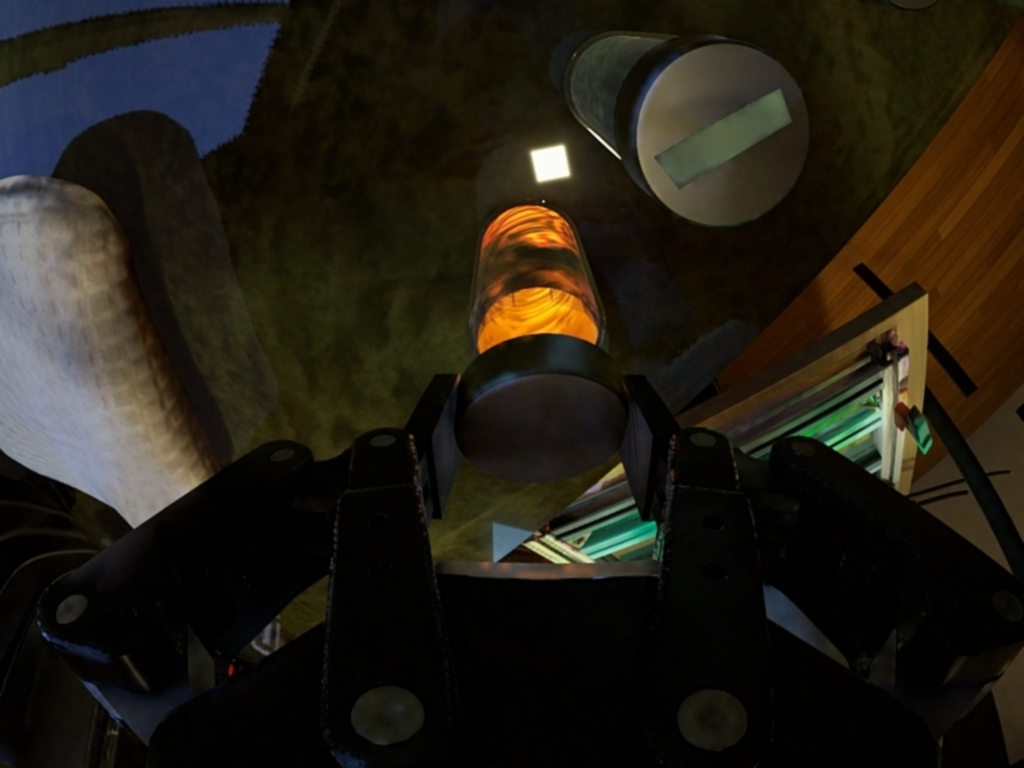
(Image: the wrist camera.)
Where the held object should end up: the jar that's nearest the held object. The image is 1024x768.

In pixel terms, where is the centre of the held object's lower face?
(540, 399)

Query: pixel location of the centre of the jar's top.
(540, 358)

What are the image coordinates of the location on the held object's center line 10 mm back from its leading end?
(543, 428)

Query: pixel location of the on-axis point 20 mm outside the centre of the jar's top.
(546, 411)

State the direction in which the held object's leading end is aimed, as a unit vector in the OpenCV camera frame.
[-0.04, -0.72, 0.70]

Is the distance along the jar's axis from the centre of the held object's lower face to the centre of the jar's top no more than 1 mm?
No

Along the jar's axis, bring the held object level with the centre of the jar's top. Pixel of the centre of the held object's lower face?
(537, 371)

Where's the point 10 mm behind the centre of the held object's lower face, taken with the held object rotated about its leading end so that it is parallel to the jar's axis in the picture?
(544, 427)

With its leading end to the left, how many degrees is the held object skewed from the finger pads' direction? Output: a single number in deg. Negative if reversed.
3.9

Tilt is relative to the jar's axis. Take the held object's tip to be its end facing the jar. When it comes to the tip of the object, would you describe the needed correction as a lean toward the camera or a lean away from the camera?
Away

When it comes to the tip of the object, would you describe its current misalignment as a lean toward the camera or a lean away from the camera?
Toward

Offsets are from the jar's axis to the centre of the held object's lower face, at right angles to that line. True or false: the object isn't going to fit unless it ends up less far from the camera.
True

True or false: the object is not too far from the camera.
False

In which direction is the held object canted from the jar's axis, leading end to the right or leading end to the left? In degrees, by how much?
Right, 0.7°
